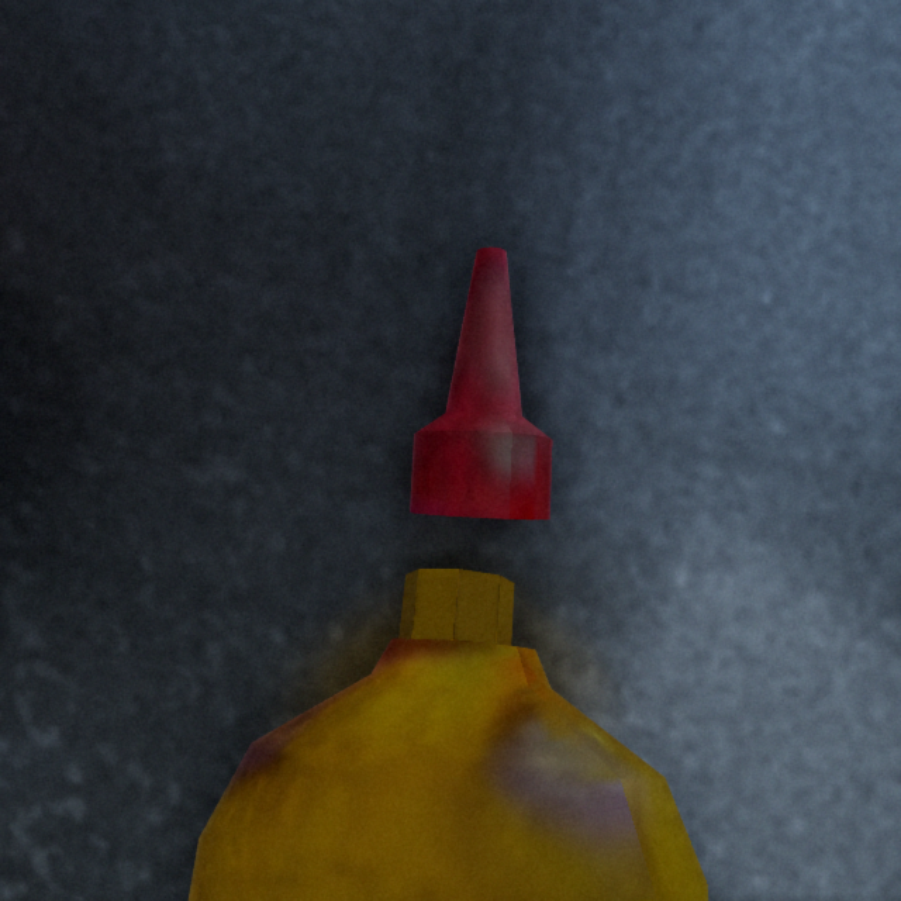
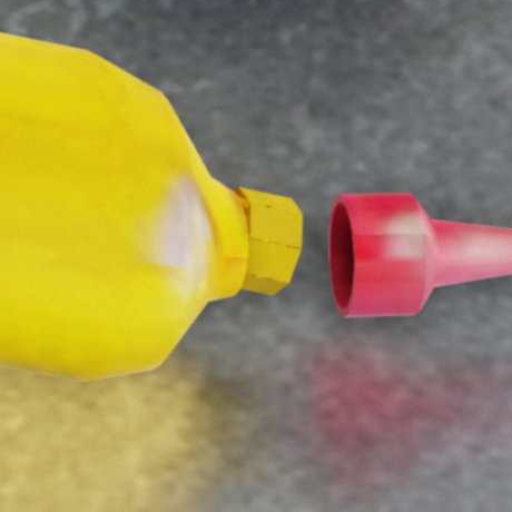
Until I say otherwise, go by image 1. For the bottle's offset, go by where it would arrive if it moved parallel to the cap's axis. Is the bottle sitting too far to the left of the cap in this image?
Yes

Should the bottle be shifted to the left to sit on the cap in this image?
No

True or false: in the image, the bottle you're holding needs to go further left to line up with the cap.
False

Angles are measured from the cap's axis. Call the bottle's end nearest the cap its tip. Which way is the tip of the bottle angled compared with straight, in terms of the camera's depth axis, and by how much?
Away from the camera, 18°
